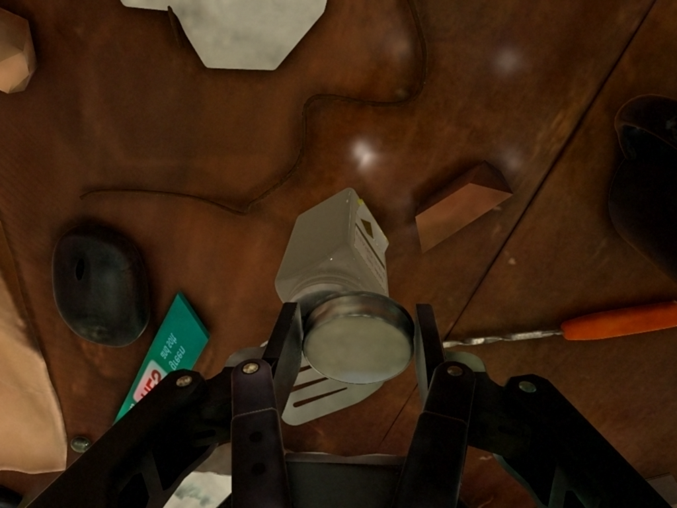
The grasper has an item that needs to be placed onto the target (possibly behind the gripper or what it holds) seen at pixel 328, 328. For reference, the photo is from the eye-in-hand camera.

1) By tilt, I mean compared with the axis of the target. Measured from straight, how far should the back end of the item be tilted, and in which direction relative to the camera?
10.2°, toward the camera
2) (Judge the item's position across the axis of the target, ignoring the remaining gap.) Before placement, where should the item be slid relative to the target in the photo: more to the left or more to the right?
It should be slid more to the left.
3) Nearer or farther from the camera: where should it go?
farther
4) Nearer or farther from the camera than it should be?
nearer
